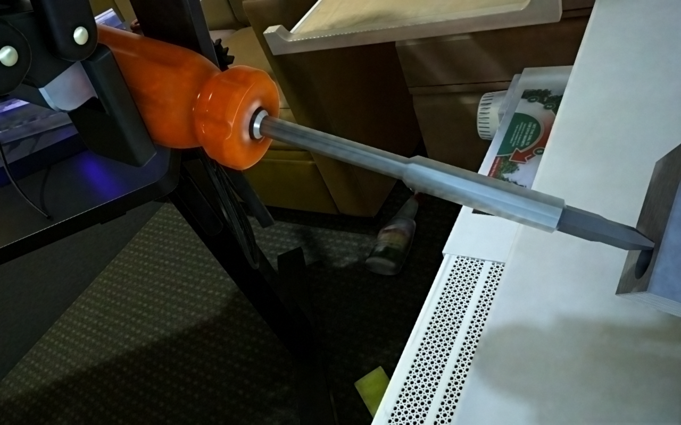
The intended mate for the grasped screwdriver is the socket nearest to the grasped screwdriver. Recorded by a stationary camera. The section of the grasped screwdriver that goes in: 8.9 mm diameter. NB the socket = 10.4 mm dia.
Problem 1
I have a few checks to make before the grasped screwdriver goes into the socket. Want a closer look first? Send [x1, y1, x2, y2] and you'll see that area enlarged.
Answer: [461, 110, 681, 330]
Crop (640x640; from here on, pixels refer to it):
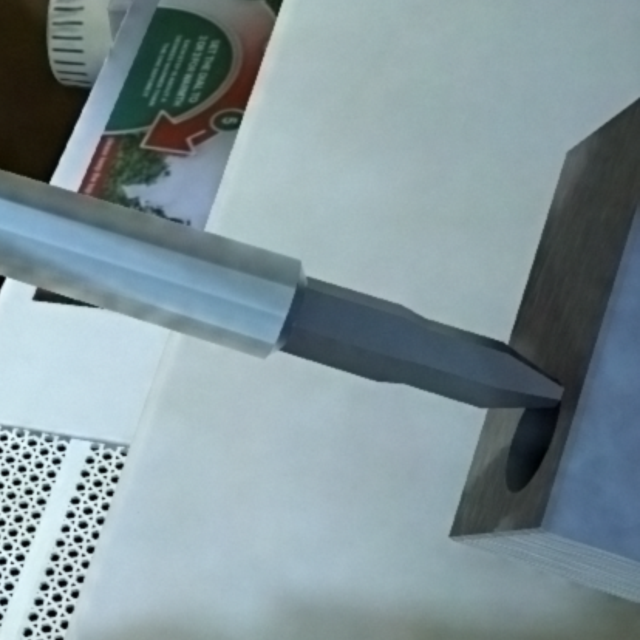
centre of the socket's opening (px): (532, 435)
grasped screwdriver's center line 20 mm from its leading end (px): (302, 315)
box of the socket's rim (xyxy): [505, 377, 561, 492]
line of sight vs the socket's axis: 75 degrees
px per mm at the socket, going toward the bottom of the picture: 11.8
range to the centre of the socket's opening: 14.7 cm
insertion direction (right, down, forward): [0.91, 0.31, -0.27]
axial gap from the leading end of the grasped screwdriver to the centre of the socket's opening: 1.4 mm
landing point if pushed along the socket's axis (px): (576, 401)
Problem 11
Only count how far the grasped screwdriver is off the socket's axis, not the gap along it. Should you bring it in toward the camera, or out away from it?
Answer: Out away from it
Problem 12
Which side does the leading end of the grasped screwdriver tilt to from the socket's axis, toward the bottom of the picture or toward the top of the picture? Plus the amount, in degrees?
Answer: 0 degrees
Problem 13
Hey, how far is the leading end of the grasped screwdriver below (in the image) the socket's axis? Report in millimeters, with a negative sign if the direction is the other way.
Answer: -3.7
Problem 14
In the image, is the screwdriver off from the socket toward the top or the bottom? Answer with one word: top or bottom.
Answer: top
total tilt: 0 degrees
